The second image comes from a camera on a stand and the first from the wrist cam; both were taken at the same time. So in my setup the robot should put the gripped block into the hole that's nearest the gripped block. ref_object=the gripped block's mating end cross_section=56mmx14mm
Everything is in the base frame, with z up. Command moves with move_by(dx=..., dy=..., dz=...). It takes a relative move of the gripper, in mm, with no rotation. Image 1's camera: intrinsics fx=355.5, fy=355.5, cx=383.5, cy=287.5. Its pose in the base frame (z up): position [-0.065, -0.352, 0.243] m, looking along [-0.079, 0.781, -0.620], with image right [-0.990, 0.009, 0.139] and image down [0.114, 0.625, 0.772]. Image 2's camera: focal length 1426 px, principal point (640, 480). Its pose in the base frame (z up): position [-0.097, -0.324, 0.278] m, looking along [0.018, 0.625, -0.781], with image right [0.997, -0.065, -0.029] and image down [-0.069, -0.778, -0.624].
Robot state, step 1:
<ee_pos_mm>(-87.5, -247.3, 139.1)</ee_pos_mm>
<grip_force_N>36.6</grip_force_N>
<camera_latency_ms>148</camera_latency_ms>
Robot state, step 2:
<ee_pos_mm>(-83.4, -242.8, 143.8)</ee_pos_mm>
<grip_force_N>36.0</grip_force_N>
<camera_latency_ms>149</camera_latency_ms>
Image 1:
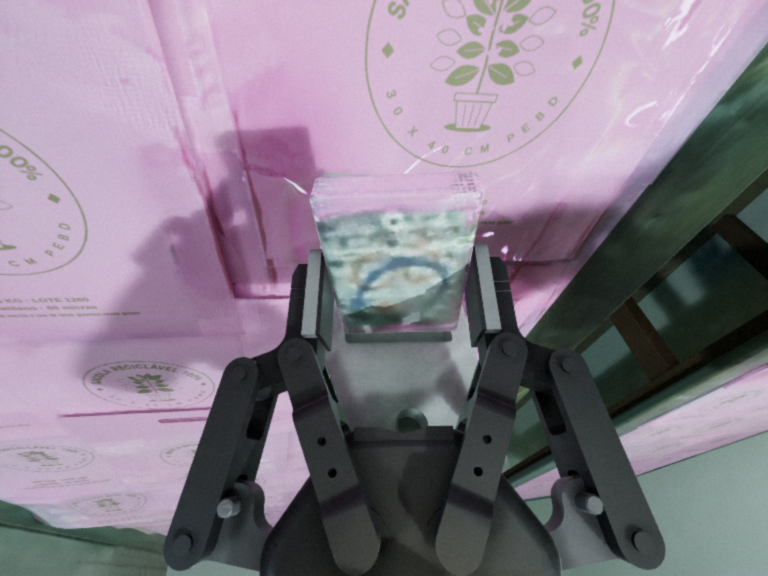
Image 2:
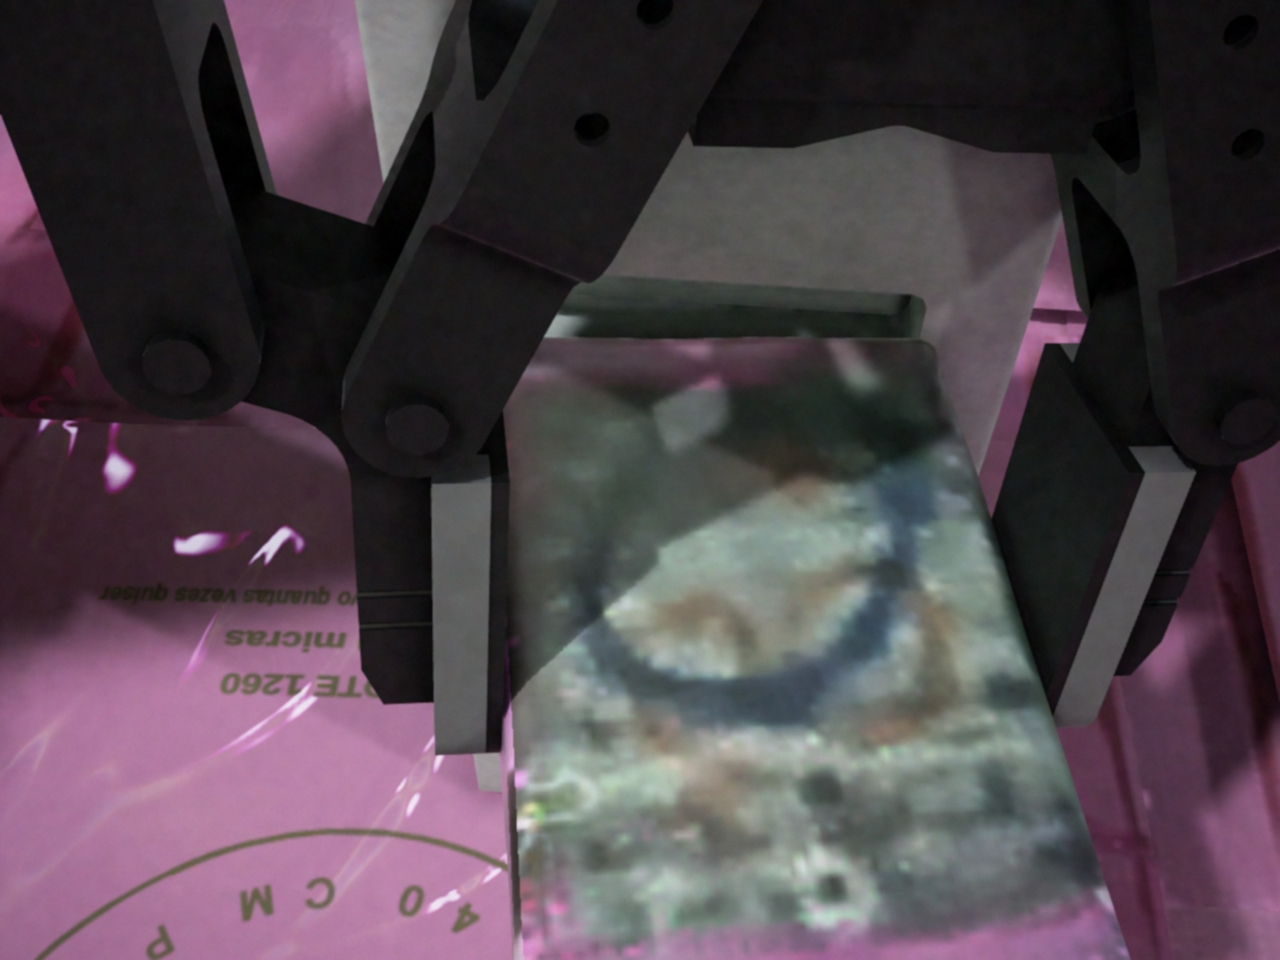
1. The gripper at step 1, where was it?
(-87.5, -247.3, 139.1)
